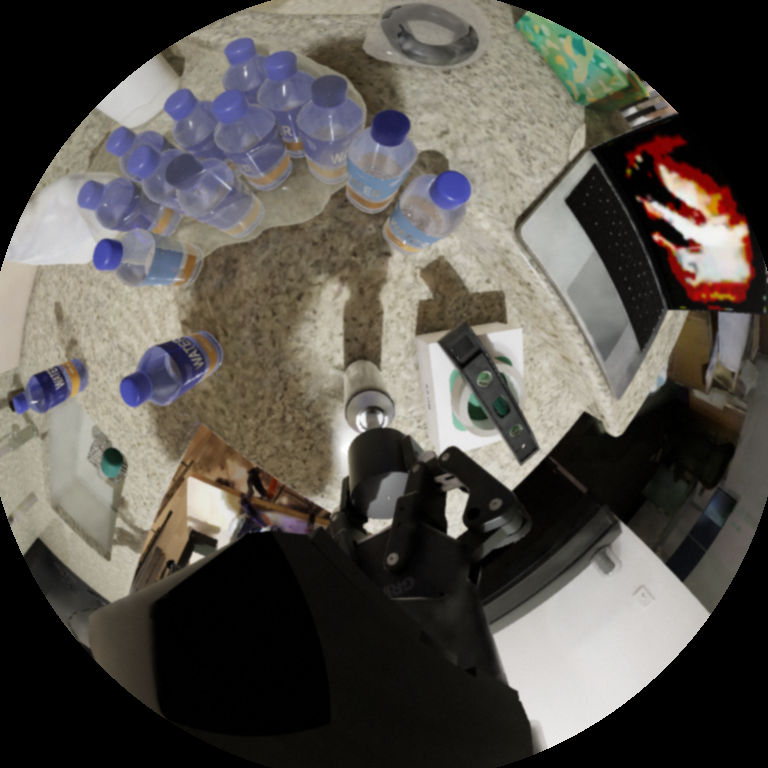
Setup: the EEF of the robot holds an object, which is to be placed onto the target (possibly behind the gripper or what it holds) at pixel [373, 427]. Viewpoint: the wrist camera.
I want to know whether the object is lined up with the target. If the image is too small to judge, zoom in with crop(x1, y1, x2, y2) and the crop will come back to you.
crop(340, 400, 440, 500)
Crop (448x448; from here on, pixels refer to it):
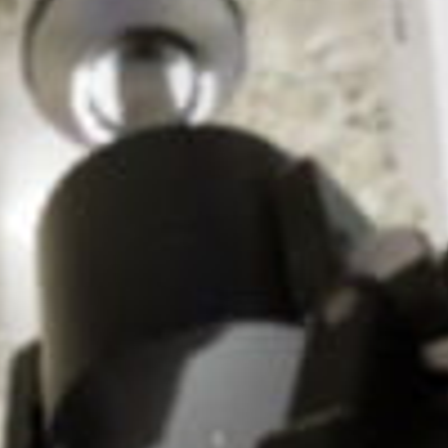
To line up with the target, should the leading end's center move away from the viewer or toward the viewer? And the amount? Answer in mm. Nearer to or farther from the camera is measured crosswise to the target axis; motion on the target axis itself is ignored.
toward, 6.8 mm
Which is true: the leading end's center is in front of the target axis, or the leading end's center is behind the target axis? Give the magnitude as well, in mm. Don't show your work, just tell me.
behind, 6.8 mm
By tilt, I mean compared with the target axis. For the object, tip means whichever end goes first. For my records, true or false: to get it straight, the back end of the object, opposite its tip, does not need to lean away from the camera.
True
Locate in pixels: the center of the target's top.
(151, 121)
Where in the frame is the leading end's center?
(179, 238)
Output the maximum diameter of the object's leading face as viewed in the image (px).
289 px
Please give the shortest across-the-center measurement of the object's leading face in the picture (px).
216 px
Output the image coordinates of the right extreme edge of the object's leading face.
(320, 206)
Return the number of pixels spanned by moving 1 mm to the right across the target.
5.0
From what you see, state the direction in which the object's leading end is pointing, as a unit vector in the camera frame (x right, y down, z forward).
[-0.14, -0.44, 0.89]
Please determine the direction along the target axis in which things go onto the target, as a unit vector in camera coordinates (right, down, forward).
[-0.14, -0.30, 0.94]
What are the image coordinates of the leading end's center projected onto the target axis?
(171, 207)
